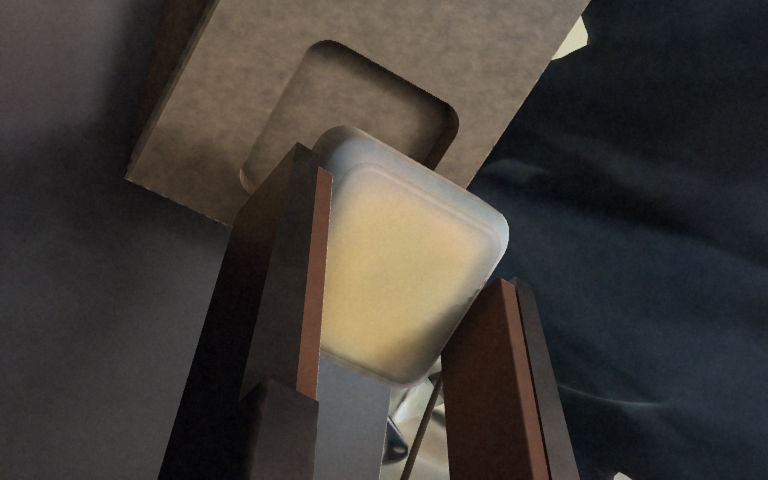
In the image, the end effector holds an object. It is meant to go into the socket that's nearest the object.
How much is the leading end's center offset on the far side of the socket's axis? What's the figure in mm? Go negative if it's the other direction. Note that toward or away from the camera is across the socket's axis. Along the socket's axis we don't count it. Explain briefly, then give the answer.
Leading end at (365, 250), socket at (350, 150)
Gap along the axis ≈ 35.9 mm
Pushed straight in, it lands at (340, 173)
Its miss has a component of 18.7 px further from the camera
Scale that way ≈ 4.64 px/mm
Offset = 18.7 / 4.64 = 4.0 mm
So: 4.0

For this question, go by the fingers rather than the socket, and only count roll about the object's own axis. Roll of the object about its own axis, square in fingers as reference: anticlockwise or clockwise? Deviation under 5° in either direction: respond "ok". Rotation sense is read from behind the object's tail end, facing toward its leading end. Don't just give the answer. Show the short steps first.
Across its leading end, its midline runs from (313, 336) to (418, 162)
Square in the fingers, that would run from (310, 334) to (422, 164)
So it's rolled about 3° anticlockwise
So: ok

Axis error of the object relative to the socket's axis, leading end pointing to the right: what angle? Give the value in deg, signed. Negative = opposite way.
-8

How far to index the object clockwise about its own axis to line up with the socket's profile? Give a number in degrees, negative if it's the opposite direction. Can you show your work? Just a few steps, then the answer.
Across its leading end, its midline runs from (313, 336) to (418, 162)
Matched to the socket, that would run from (317, 337) to (415, 160)
So it's rolled about 2° clockwise
So: -2
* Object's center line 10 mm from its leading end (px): (381, 271)
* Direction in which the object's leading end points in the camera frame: [-0.27, -0.31, 0.91]
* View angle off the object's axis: 24°
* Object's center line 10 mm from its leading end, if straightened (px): (374, 279)
